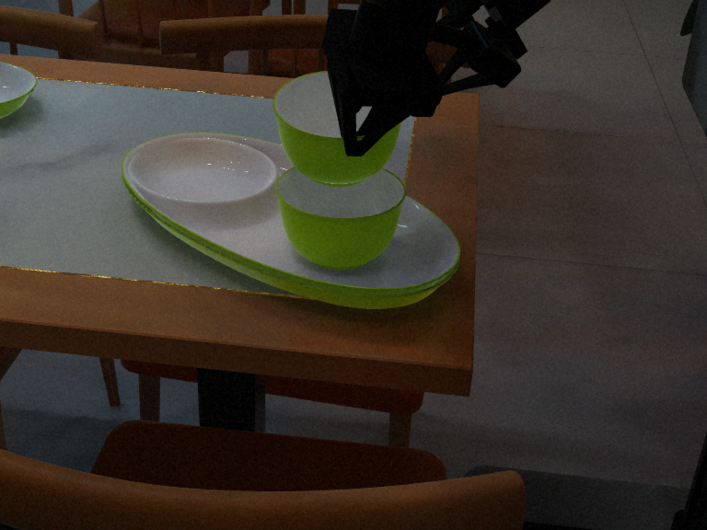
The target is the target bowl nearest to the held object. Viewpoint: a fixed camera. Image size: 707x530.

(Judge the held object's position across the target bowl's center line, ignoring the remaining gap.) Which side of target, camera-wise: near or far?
Far.

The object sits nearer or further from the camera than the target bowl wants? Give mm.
Further, 29 mm.
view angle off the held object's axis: 56°
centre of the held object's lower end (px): [337, 167]
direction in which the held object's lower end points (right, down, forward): [-0.04, 0.77, 0.63]
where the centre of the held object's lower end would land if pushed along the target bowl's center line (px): [337, 172]
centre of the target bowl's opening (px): [340, 187]
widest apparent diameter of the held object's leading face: 68 px
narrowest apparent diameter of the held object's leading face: 38 px

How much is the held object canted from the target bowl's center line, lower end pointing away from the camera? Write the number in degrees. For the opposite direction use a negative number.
8

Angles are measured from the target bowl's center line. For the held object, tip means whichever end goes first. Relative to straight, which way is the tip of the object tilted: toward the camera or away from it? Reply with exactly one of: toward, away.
away

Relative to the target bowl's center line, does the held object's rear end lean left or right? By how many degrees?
0°
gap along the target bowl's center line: 5 mm
